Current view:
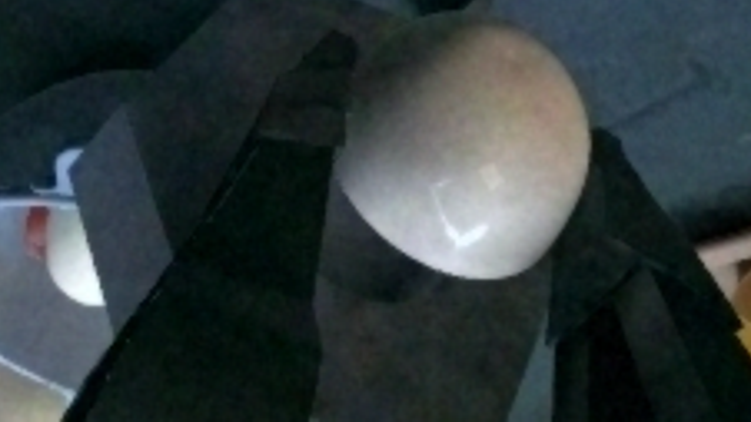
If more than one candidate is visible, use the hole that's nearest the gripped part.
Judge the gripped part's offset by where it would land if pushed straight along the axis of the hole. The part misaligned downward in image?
Yes

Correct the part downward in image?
No

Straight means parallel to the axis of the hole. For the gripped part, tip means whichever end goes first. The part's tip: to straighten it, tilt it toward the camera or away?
Toward, by 4.0°.

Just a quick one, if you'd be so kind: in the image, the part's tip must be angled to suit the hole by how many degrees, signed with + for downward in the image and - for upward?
-12.7°

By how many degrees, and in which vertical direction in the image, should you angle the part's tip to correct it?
12.7° up
